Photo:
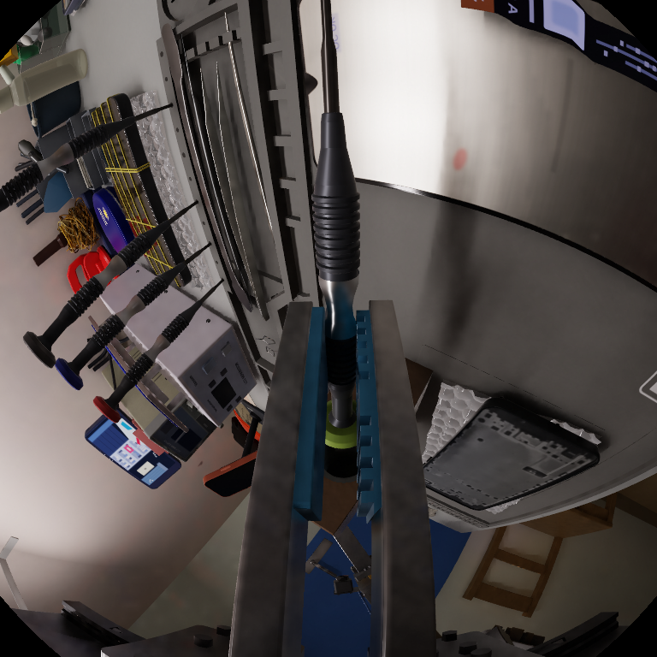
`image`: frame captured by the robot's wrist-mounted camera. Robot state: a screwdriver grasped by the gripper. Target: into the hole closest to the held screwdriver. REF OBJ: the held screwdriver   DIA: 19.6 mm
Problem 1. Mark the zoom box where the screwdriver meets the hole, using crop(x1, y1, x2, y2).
crop(220, 270, 510, 560)
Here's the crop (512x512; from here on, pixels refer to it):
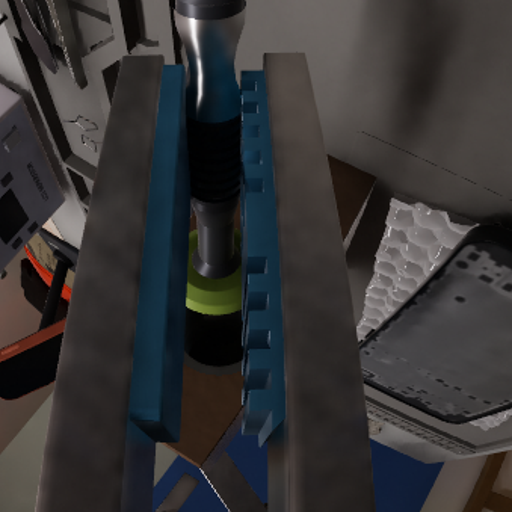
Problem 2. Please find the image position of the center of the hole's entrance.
(219, 325)
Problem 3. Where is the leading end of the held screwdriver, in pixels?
(216, 275)
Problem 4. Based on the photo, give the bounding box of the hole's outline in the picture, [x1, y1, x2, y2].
[175, 286, 262, 366]
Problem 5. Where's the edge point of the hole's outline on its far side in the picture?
(216, 285)
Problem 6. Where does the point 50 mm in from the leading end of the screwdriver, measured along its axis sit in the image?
(211, 62)
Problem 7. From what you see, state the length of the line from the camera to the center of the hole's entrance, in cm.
12.6 cm
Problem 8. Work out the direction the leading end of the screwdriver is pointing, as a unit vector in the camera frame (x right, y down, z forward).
[0.05, 0.80, 0.60]
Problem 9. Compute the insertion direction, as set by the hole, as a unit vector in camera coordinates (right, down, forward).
[0.06, 0.67, 0.74]
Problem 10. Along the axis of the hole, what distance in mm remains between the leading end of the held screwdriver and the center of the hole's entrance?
23.0 mm
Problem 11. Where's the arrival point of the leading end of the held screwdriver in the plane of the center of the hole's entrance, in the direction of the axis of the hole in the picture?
(218, 311)
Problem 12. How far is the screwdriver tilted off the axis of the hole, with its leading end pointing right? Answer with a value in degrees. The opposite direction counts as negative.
-1
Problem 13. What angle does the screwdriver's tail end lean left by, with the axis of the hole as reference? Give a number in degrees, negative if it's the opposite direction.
-1
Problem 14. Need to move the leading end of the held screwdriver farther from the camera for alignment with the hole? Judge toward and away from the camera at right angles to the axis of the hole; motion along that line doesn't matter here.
No
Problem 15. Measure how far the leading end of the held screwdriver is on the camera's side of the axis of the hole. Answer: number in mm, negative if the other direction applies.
-3.6
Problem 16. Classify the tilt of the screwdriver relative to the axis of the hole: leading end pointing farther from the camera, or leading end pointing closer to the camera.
Closer
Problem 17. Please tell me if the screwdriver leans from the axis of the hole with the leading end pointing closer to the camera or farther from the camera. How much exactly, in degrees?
Closer, 11°
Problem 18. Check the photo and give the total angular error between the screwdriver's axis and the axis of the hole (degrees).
11°
